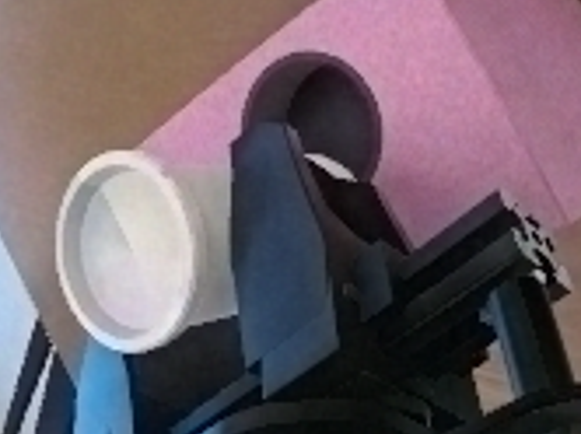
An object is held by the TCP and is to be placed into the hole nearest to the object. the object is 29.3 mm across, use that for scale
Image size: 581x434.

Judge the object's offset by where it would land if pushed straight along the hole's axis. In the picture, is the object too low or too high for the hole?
It's too low in the picture.

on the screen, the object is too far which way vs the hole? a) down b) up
a

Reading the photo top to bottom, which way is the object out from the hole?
Toward the bottom

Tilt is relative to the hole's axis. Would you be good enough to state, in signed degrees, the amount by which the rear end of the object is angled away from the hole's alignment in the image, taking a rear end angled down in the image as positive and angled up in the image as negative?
-6°

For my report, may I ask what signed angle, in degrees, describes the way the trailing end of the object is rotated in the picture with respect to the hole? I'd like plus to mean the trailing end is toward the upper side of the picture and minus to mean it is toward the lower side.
+6°

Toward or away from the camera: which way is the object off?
Toward the camera

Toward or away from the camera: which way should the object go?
Away from the camera
